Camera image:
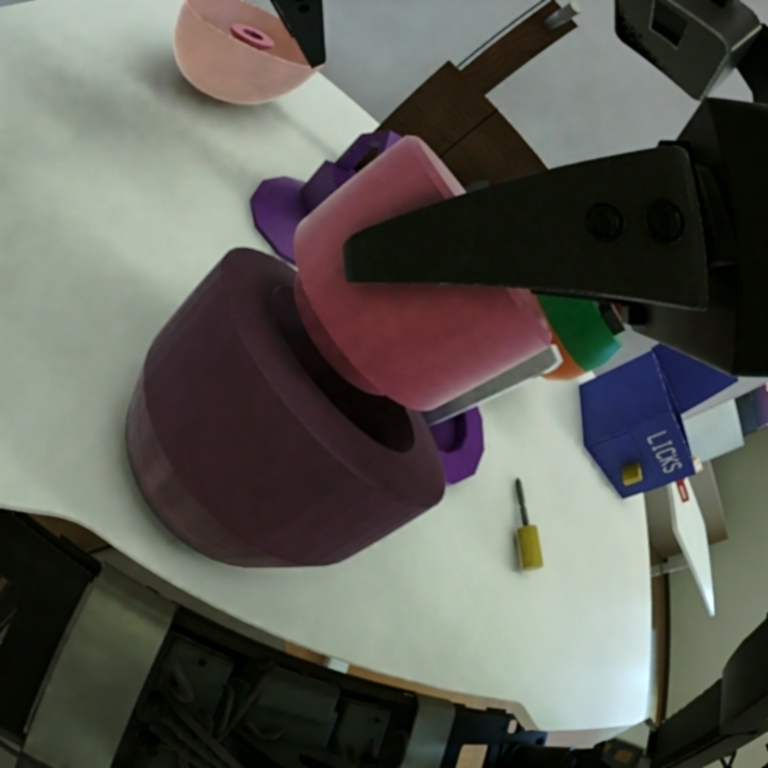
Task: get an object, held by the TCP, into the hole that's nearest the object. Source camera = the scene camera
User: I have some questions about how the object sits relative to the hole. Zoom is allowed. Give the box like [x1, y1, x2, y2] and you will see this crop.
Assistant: [110, 120, 530, 540]
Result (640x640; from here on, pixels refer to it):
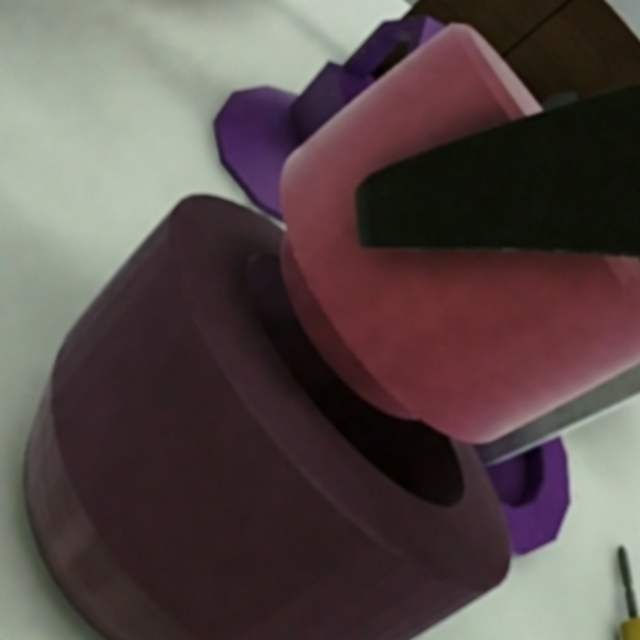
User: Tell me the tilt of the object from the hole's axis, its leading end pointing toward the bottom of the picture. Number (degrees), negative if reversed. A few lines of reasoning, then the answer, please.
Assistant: Leading end at [368, 314]
20 mm back along its center line: [437, 266]
If it were straight, that would be at [435, 257]
The difference has a component of 8.4 px toward the bottom of the picture
At about 4.58 px/mm, that's 8.4 / 4.58 = 1.8 mm
Its back end leans asin(1.8 / 20) = 5° that way, so its leading end points toward the top of the picture
Answer: -5
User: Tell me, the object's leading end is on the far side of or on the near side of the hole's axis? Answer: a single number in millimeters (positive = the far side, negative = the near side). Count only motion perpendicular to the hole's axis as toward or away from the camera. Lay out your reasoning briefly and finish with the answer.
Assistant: Leading end at [368, 314], hole at [363, 372]
Gap along the axis ≈ 11.3 mm
Pushed straight in, it lands at [332, 345]
Its miss has a component of 6.5 px to the near side
Scale that way ≈ 1.18 px/mm
Offset = 6.5 / 1.18 = 5.5 mm
Answer: -5.5
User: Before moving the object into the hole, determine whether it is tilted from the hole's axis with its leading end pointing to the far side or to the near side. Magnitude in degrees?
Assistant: Far side, 15°
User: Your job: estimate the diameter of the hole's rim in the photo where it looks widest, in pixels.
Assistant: 321 px
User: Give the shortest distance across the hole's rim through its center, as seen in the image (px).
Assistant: 93 px
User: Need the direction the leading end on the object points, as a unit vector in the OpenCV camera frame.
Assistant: [-0.77, 0.45, 0.46]
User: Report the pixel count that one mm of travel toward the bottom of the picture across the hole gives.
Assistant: 4.1
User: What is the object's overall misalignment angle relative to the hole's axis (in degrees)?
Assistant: 15°
